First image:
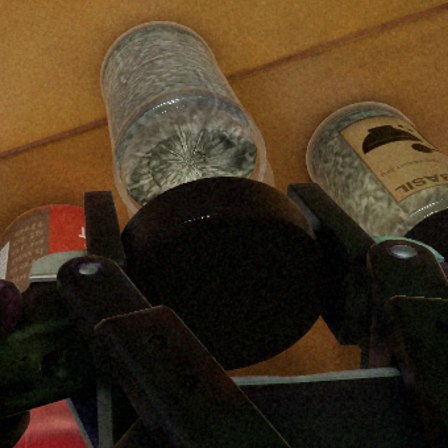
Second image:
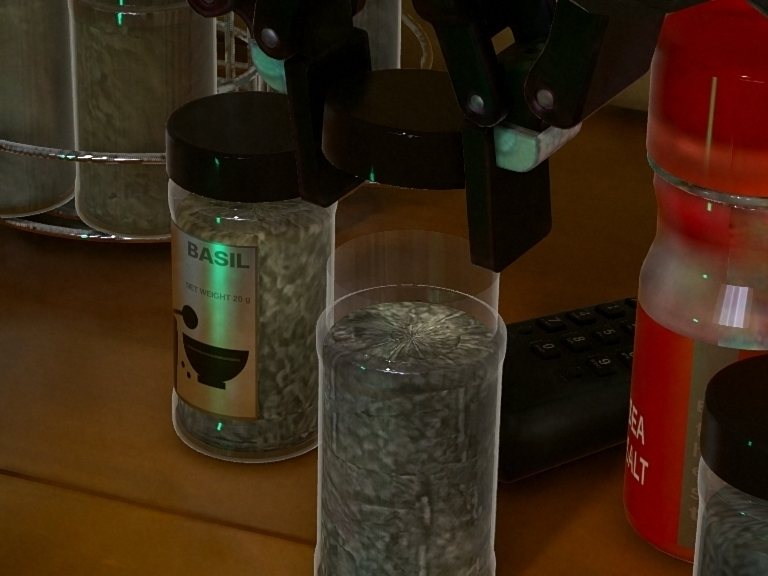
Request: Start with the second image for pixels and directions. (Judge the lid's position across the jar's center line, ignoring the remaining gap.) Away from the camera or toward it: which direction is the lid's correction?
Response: Away from the camera.
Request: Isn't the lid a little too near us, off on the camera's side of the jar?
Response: Yes
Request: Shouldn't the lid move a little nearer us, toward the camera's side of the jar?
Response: No
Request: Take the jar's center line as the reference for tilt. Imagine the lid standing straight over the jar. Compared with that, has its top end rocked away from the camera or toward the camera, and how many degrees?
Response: Away from the camera, 3.1 degrees.
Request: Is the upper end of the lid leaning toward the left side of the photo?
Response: No
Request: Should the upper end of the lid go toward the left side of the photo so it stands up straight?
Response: Yes
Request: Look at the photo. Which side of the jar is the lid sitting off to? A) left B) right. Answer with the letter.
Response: B
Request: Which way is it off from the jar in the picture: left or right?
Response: Right
